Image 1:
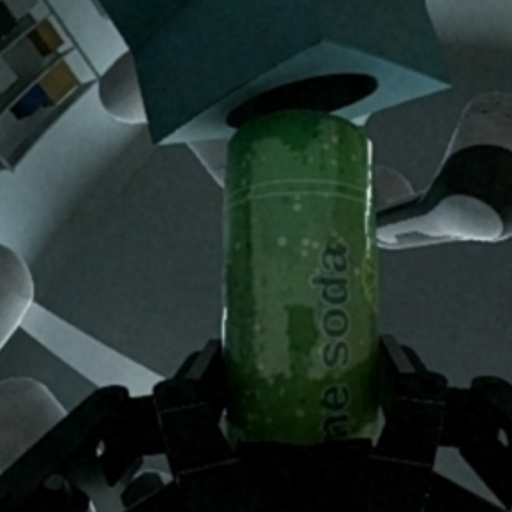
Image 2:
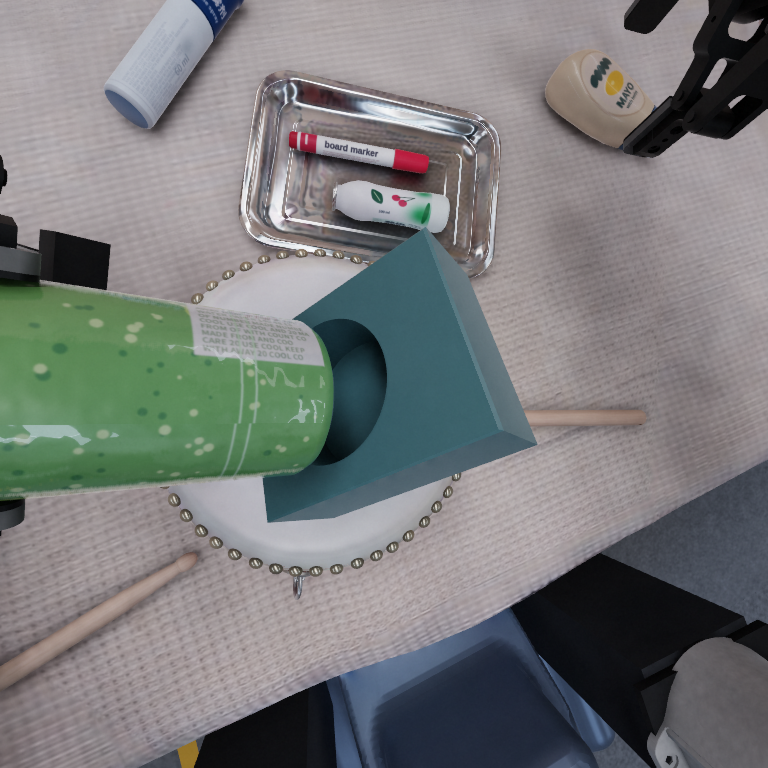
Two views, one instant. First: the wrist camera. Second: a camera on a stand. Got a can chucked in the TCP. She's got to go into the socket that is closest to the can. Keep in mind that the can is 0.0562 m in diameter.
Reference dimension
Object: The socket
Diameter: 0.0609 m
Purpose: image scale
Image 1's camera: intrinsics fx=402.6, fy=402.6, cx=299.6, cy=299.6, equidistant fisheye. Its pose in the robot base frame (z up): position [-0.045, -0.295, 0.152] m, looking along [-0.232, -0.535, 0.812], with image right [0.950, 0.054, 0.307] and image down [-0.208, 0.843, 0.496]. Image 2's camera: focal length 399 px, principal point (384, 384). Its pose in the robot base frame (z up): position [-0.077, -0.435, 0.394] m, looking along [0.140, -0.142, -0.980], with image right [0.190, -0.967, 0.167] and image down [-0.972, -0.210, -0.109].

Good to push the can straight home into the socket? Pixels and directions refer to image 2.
Not yet. Swing the can's back end 13° toward the top of the picture and 17° nearer to the camera, pivoting on its leading end. Move the can 5 mm toward the top of the picture and 3 mm further from the camera. Then slide it straight in.
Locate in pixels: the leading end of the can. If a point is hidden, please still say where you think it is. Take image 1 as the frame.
(298, 138)
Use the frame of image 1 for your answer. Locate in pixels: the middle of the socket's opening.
(302, 103)
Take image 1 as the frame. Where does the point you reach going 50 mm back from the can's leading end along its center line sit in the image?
(300, 263)
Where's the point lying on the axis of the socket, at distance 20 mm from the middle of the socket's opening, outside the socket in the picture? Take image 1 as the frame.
(316, 151)
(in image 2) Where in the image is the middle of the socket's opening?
(324, 389)
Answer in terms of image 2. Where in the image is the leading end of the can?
(304, 397)
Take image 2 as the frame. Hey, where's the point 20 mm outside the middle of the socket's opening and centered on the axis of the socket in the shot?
(287, 378)
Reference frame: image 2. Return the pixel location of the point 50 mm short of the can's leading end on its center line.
(152, 392)
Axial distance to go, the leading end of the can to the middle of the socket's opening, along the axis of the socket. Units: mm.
12 mm
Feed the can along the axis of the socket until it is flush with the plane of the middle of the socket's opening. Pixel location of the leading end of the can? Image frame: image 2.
(326, 403)
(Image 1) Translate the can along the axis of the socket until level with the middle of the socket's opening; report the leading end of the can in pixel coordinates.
(290, 109)
